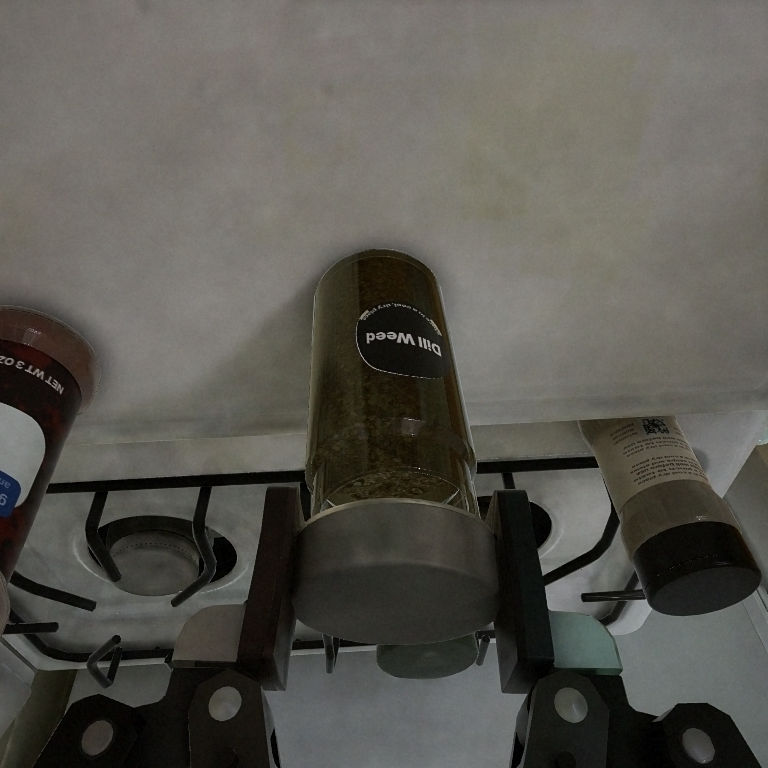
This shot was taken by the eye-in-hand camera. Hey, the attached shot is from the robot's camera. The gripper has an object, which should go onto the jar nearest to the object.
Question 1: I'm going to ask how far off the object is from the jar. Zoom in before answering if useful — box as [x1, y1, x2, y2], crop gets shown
[230, 330, 600, 700]
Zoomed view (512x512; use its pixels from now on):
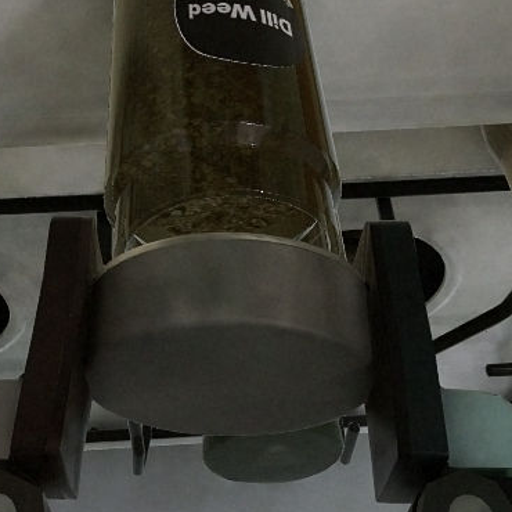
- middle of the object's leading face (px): (228, 303)
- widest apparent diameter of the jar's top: 226 px
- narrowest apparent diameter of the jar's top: 127 px
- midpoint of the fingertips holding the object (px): (229, 235)
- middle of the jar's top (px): (227, 260)
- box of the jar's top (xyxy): [114, 191, 339, 319]

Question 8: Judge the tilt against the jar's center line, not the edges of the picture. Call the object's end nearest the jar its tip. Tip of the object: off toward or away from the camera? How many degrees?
Toward, 4.5°

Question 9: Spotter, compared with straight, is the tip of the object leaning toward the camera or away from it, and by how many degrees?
Toward the camera, 4.5°
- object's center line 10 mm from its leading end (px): (228, 365)
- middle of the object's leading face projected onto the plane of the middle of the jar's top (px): (224, 247)

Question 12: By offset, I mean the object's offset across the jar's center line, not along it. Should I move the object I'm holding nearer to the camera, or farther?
I should move it farther.

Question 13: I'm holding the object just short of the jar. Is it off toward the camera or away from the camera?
It's off toward the camera.
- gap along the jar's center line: 10.7 mm
